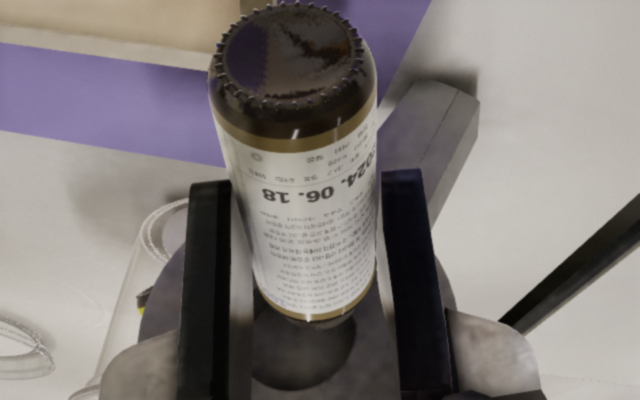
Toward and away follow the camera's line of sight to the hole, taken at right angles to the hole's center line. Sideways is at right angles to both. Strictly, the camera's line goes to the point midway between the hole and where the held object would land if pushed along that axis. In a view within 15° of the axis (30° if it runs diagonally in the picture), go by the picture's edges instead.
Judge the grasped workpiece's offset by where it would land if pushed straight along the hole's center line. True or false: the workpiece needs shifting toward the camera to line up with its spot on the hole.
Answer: True

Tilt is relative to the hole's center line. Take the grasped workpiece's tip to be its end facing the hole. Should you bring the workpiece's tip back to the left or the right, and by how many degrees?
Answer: The right, 6°

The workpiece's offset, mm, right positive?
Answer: 8.0 mm

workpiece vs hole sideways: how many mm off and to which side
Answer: 8.0 mm, right

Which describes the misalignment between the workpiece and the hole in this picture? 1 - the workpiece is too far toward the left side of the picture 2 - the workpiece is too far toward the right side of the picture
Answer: 2

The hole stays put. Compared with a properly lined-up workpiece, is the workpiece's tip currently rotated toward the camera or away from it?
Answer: The tip is rotated 3° toward the camera.
